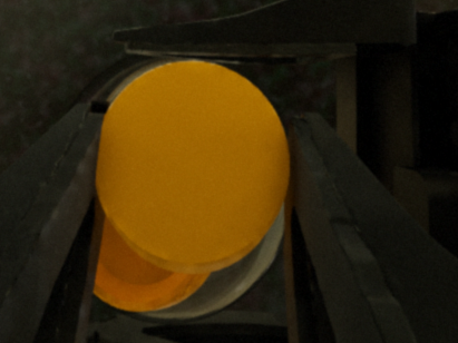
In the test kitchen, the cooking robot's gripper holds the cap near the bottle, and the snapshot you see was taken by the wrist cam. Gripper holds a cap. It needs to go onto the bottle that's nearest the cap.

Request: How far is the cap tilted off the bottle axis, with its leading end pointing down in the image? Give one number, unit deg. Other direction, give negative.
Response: 16
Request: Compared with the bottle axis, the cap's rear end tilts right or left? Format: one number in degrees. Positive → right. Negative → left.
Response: 2
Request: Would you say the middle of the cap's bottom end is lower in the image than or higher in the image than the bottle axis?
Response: Higher
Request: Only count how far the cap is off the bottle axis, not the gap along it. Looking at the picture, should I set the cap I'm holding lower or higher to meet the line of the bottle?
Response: lower
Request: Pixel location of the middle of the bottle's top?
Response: [137, 234]
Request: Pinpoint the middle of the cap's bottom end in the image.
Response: [191, 170]
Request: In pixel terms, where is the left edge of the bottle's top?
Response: [69, 233]
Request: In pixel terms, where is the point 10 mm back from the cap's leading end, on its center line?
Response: [191, 157]
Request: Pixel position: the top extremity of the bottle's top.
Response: [139, 159]
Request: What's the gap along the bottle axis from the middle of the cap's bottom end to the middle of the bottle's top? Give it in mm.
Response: Can't tell exactly when looking along the axis: probably 9 to 22 mm. A look from the side would settle it.
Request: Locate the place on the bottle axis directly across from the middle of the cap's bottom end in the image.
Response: [126, 253]
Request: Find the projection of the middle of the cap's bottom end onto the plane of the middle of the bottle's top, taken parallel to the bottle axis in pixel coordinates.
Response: [194, 161]
